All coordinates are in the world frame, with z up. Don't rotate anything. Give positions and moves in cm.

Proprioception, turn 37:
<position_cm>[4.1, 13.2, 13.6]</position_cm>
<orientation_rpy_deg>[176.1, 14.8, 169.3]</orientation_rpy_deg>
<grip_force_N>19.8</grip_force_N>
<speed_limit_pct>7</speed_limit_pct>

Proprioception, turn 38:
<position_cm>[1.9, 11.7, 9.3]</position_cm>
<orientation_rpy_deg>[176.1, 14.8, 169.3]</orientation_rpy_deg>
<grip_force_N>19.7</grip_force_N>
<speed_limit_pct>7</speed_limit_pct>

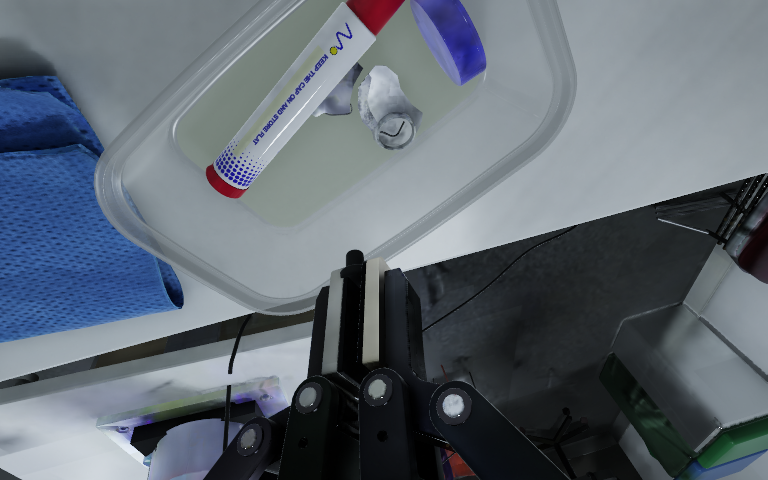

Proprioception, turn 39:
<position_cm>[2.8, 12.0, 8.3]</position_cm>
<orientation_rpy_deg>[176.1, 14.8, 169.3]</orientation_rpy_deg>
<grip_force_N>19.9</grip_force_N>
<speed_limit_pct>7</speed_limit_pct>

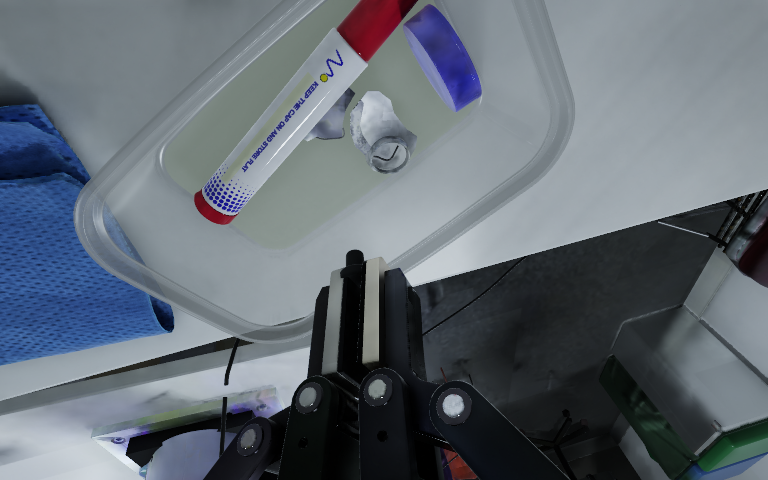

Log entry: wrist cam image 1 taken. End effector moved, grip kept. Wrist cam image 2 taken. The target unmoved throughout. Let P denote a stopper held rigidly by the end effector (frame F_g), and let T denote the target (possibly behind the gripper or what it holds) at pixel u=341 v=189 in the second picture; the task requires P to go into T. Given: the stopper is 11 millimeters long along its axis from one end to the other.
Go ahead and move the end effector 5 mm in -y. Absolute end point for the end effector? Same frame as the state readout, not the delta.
[2.8, 11.5, 8.3]
